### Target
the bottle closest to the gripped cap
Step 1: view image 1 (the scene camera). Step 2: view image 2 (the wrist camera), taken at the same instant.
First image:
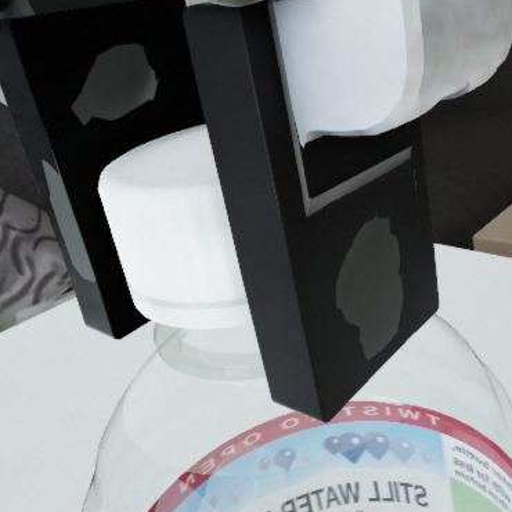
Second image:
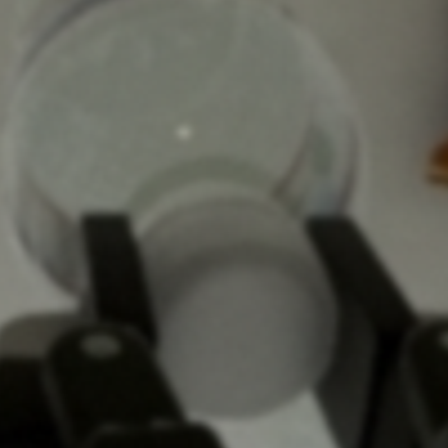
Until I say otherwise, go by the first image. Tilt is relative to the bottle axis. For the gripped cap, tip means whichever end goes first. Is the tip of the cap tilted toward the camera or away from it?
away

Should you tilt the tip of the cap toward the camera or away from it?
toward

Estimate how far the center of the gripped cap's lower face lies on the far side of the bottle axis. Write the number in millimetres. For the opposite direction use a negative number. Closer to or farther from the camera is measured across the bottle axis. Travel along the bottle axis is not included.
-1.7
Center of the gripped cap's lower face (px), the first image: x=255, y=261
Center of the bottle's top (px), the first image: x=273, y=298
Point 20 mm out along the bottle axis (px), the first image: x=239, y=145
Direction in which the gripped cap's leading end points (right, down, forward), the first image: [0.14, 0.91, 0.38]
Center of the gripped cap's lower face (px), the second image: x=220, y=287
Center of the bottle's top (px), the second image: x=211, y=256
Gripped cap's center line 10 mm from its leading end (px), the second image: x=231, y=321
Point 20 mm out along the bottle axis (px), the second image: x=231, y=318
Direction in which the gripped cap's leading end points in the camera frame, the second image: [0.00, -0.36, 0.93]
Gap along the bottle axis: 6.2 mm
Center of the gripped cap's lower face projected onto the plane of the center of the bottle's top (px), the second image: x=214, y=269
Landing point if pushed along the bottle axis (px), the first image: x=265, y=306

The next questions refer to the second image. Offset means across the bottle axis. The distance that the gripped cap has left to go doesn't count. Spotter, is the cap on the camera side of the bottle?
No

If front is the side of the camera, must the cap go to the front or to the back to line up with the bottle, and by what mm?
To the front, 2.0 mm.
